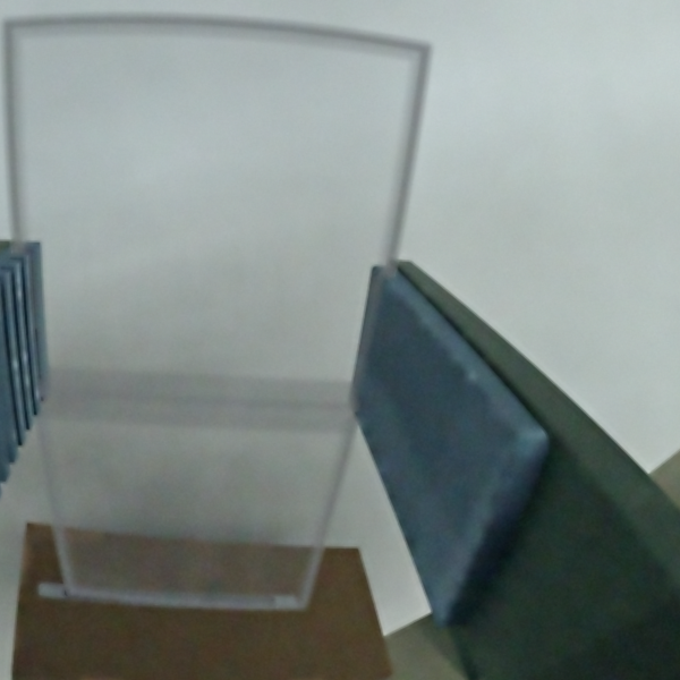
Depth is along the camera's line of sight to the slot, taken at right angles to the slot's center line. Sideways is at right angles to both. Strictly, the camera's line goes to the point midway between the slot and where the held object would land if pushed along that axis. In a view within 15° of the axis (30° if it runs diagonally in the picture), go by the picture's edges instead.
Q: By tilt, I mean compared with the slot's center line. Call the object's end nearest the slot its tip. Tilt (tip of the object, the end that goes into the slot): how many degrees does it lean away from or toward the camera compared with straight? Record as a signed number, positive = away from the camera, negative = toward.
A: -2°
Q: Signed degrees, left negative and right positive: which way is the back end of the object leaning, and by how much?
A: -14°
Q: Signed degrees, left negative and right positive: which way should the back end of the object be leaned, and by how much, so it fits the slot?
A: +14°
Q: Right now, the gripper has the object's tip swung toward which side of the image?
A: Right
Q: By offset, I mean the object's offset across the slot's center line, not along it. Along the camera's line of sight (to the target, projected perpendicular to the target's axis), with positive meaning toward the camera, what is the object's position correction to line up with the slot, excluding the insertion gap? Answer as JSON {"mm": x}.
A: {"mm": -7}
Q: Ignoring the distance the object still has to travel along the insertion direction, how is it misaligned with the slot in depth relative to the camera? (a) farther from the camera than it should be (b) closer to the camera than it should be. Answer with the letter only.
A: b
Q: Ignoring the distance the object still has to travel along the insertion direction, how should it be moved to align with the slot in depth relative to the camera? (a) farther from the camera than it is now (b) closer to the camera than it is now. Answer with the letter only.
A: a
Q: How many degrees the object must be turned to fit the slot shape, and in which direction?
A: 8° counterclockwise
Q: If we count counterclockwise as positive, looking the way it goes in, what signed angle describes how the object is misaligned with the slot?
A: -8°
